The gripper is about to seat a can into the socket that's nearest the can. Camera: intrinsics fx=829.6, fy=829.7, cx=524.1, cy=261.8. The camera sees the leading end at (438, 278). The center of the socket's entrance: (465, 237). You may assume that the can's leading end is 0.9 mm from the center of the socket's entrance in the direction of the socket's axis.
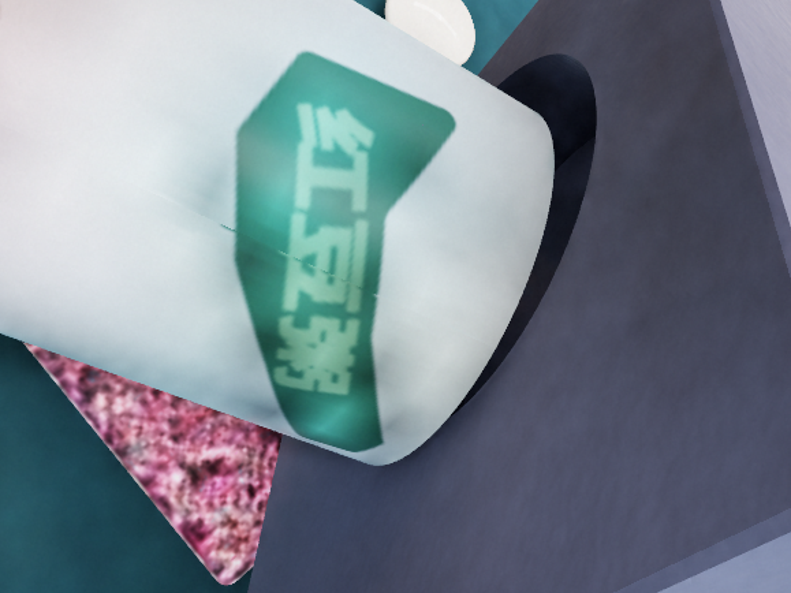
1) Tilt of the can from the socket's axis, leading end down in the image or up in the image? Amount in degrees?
down, 1°
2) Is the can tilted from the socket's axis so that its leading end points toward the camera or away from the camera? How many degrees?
toward, 1°
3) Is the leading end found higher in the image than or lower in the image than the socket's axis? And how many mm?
lower, 8.2 mm
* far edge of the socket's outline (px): (407, 215)
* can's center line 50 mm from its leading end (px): (143, 139)
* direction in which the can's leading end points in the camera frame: [0.81, 0.41, 0.42]
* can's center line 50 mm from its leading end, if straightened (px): (141, 143)
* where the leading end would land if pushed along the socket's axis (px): (442, 280)
